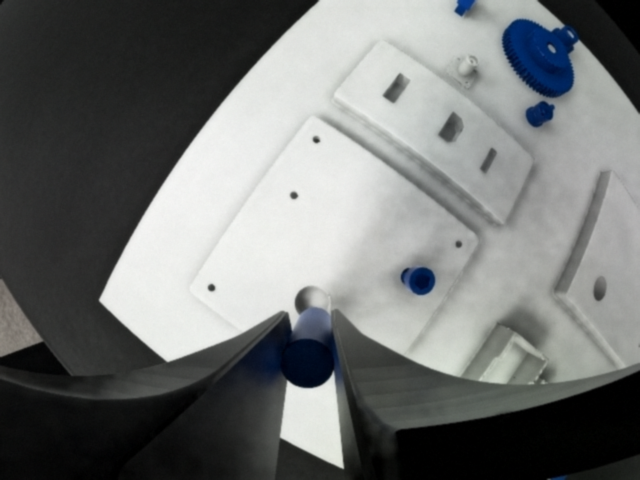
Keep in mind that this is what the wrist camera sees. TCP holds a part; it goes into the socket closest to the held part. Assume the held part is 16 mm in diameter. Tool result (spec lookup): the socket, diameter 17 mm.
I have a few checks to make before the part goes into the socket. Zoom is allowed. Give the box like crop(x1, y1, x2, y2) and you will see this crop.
crop(250, 250, 390, 390)
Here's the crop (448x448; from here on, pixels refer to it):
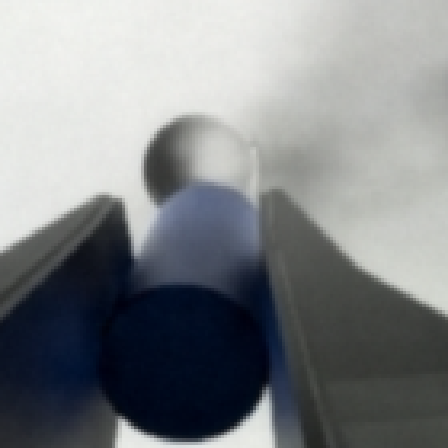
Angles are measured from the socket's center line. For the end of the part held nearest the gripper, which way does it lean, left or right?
left
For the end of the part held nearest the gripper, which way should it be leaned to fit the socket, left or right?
right
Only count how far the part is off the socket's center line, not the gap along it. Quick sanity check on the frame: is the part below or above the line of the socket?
Below
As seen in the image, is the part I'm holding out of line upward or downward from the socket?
downward
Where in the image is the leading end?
x=208, y=238
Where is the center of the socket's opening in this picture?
x=200, y=170
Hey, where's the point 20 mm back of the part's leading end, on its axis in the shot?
x=200, y=279
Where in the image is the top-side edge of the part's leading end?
x=208, y=182
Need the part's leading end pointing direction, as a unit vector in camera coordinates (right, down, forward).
[0.03, 0.03, 1.00]
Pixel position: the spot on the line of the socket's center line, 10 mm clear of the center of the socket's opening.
x=200, y=184
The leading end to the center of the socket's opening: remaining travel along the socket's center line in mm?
Can't tell exactly from nearly end-on: about 0 to 16 mm. A look from the side would settle it.
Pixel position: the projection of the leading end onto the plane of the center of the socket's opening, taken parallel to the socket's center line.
x=208, y=214
